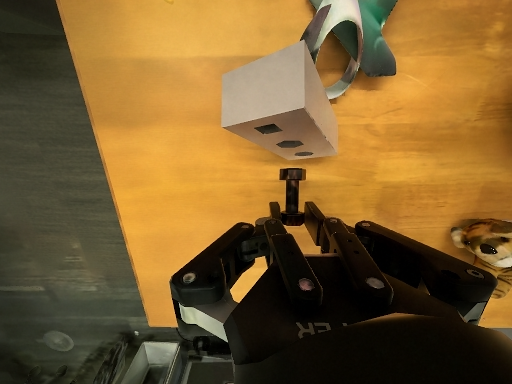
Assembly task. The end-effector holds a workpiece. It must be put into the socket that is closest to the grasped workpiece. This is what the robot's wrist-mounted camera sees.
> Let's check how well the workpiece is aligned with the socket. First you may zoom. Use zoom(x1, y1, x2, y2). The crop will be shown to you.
zoom(210, 110, 350, 250)
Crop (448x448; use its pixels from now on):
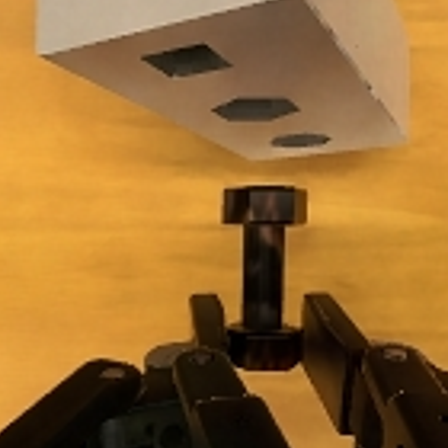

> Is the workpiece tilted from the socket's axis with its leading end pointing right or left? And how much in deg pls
right, 1.4°

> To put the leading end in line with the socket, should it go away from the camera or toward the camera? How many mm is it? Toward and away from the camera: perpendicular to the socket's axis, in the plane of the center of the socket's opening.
Can't tell exactly from this view: probably between 17.0 mm toward and 5.0 mm toward. I'd look again from closer, or from another side.
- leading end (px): [265, 186]
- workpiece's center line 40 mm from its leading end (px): [261, 333]
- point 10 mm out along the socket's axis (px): [255, 148]
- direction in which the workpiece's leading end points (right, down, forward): [0.01, -1.00, -0.08]
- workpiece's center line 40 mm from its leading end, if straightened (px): [265, 335]
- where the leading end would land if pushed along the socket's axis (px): [265, 117]
